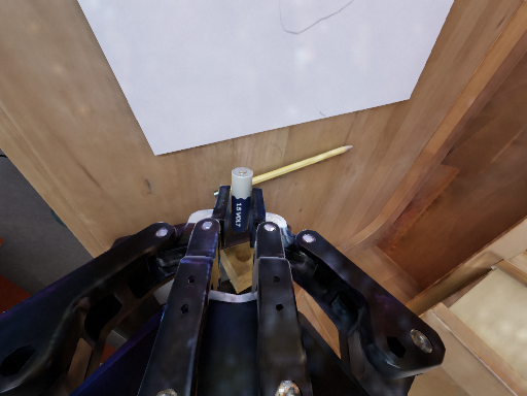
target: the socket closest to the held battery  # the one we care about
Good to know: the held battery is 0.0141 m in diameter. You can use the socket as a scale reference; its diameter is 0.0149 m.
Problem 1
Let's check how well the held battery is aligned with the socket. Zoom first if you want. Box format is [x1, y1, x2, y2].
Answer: [200, 160, 310, 270]
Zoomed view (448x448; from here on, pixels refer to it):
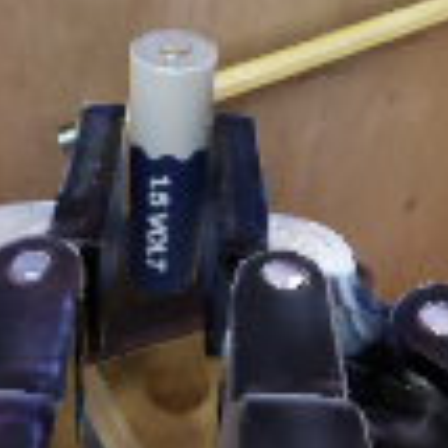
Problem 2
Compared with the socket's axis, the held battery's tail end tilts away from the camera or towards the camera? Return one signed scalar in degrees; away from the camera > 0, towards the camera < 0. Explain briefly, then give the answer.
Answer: If it were straight, the held battery would be seen about 43° from end-on
It's seen about 46° from end-on
Its tail end leans 46 - 43 = 3° away from the camera, so its leading end points towards the camera
Answer: 3
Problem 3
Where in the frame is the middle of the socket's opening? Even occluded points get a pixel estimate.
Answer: (179, 385)
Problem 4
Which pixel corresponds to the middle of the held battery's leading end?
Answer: (162, 269)
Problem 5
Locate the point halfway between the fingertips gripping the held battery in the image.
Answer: (167, 157)
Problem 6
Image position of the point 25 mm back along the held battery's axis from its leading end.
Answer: (167, 169)
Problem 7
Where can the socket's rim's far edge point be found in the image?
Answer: (180, 358)
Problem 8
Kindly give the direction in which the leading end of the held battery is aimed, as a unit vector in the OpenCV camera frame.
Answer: [-0.11, 0.81, 0.57]
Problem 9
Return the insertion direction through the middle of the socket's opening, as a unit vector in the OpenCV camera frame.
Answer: [-0.11, 0.79, 0.60]
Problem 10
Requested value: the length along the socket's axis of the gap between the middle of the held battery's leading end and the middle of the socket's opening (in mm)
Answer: 38.2
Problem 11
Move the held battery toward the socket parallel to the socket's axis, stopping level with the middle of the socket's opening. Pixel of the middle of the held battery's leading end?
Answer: (157, 383)
